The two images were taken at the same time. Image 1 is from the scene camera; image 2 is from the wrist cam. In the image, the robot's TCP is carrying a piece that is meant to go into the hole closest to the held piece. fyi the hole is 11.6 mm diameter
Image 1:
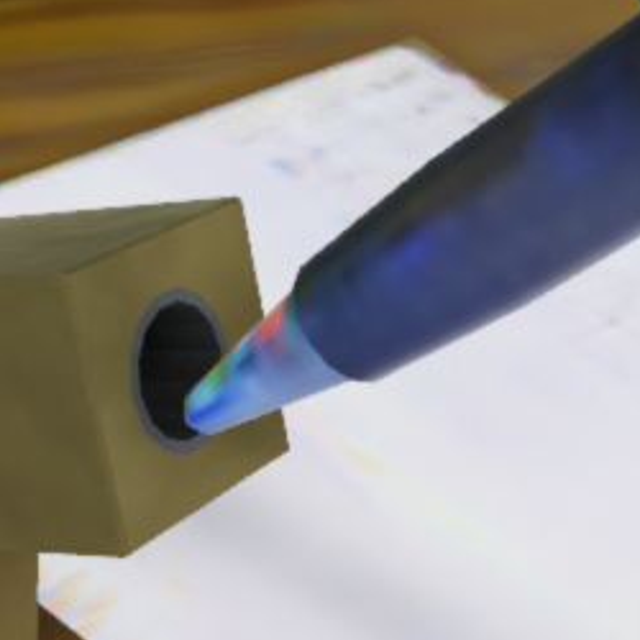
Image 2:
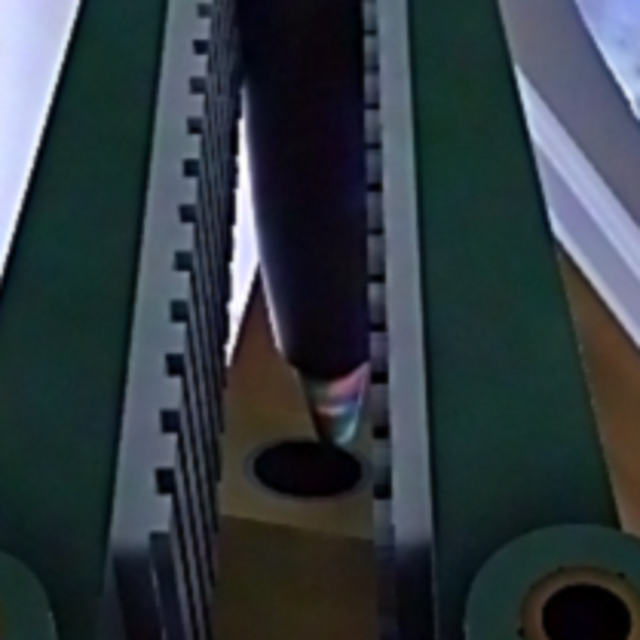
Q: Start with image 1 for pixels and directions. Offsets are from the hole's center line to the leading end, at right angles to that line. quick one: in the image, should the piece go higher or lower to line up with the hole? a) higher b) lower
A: a

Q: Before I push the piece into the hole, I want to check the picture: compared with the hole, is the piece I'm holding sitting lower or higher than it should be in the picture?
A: lower

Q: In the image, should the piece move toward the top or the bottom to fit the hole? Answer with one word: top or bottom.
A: top

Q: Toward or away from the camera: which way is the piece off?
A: Toward the camera

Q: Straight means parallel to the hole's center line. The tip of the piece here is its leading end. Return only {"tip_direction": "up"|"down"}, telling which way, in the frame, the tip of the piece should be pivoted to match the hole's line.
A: {"tip_direction": "up"}

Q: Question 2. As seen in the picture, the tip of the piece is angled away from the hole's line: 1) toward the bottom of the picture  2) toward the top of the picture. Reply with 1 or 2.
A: 1

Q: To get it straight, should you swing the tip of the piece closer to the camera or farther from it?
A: closer

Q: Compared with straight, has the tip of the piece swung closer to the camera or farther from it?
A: farther
